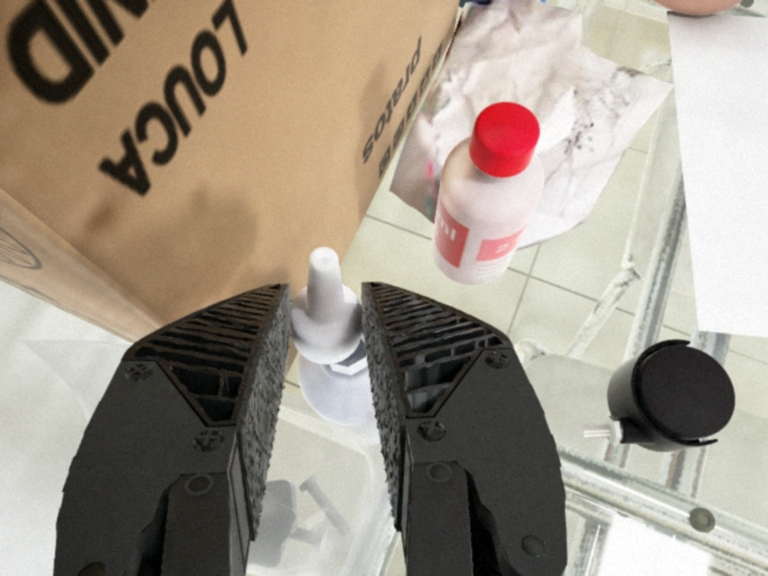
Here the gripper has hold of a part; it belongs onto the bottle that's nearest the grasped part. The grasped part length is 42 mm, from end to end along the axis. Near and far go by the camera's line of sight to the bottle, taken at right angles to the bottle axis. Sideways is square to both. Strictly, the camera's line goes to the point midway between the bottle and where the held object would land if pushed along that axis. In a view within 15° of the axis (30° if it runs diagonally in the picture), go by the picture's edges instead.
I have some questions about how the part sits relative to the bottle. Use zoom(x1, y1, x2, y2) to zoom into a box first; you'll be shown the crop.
zoom(230, 220, 410, 400)
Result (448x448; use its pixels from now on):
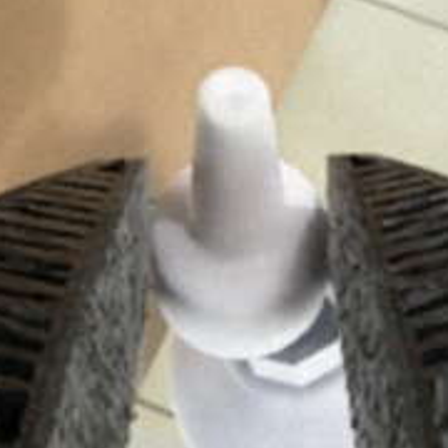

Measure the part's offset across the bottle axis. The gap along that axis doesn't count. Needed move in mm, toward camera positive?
3.0 mm

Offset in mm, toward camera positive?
-3.0 mm

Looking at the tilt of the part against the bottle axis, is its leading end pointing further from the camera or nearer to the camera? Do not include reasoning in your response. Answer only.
Nearer

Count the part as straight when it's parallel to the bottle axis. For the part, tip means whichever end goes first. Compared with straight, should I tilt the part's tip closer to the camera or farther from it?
Farther from the camera.

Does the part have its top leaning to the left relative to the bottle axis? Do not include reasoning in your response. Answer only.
No

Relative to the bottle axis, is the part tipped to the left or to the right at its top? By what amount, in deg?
Right, 7°
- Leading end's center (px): [241, 279]
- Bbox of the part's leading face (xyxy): [153, 201, 327, 362]
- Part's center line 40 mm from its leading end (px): [233, 105]
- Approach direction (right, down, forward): [0.02, 0.36, 0.93]
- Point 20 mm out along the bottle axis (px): [269, 250]
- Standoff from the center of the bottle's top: 0.48 cm
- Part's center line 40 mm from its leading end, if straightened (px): [187, 148]
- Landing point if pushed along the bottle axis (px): [246, 291]
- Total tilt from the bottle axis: 8°
